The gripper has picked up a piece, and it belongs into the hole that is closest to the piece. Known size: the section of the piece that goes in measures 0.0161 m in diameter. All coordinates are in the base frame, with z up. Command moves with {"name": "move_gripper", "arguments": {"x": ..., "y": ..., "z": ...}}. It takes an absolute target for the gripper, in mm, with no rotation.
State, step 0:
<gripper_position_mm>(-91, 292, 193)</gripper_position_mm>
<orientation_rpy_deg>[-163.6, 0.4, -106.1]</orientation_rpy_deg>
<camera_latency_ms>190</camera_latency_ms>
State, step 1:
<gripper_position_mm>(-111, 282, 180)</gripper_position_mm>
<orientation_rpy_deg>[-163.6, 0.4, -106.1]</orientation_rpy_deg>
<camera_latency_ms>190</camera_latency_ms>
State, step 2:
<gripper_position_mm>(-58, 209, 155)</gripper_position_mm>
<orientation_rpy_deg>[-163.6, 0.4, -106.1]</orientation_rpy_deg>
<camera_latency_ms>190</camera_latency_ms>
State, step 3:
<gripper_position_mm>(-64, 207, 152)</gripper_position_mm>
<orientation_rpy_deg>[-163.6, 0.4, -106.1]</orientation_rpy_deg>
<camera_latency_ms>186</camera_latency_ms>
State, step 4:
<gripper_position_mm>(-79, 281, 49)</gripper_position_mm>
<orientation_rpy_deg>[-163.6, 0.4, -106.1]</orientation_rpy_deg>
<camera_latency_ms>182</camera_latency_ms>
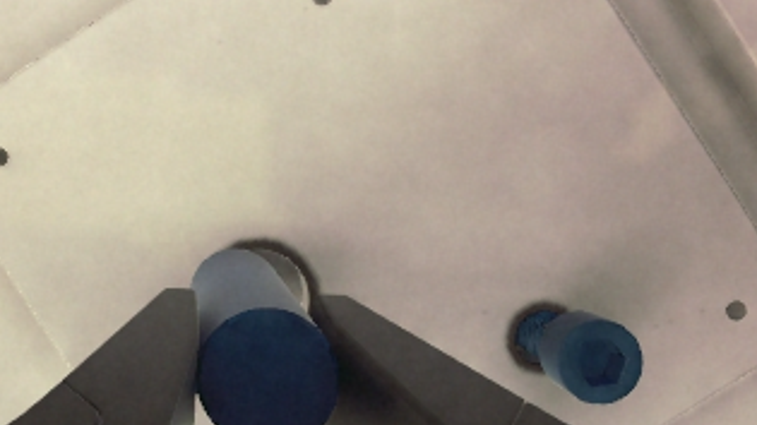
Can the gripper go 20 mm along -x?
{"name": "move_gripper", "arguments": {"x": -99, "y": 281, "z": 49}}
